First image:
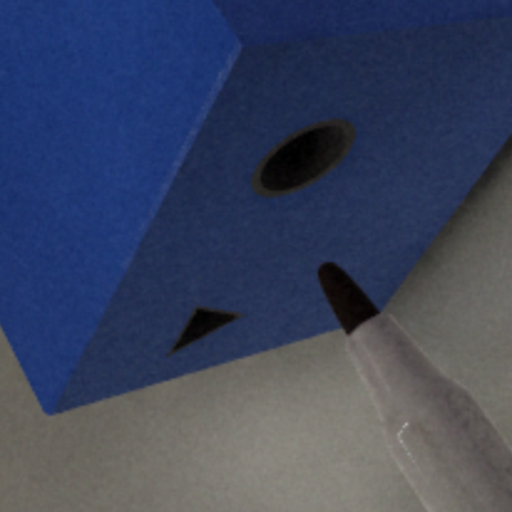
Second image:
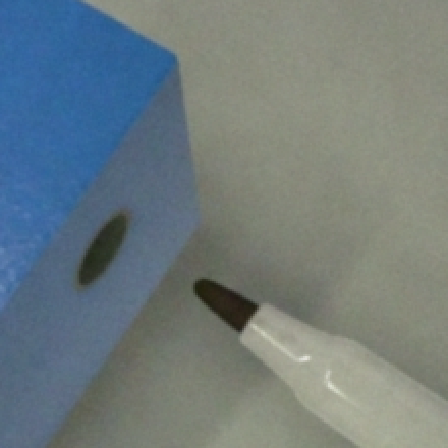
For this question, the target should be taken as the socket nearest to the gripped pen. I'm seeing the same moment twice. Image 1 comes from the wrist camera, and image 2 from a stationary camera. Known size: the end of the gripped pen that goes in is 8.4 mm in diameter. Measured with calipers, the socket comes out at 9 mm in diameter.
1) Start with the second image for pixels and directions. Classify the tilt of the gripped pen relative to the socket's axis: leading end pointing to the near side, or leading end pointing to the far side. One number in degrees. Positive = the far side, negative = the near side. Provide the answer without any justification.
-3
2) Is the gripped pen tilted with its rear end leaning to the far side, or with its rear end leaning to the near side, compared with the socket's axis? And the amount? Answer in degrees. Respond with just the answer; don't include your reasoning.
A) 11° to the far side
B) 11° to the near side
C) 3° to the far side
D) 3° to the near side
C
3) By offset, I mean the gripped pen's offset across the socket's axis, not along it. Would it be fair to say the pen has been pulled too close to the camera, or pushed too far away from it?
pulled
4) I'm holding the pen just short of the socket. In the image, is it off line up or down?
up
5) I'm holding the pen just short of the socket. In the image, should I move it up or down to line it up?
down
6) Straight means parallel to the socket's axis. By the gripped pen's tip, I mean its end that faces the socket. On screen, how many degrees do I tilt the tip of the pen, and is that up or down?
2°, down
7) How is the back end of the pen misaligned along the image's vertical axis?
Tilted down
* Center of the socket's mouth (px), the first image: (304, 158)
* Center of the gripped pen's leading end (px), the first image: (323, 264)
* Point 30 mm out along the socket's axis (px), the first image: (480, 428)
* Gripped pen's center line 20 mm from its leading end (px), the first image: (456, 459)
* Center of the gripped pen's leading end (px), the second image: (195, 282)
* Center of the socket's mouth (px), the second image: (103, 250)
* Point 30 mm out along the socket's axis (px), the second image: (337, 398)
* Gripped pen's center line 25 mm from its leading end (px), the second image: (404, 425)
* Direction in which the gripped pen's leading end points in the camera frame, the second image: [-0.81, -0.57, 0.12]
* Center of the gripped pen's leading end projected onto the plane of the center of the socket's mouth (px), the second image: (100, 223)
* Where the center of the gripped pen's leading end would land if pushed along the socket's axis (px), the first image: (256, 160)
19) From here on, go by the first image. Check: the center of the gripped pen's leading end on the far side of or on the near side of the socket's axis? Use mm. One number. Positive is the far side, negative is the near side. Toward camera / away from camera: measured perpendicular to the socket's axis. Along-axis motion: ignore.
-4.7
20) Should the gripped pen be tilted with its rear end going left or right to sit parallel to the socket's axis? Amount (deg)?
Left, 2°
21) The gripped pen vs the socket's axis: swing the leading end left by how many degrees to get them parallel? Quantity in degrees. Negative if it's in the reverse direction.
-2
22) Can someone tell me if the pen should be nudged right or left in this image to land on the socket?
It should be nudged right.
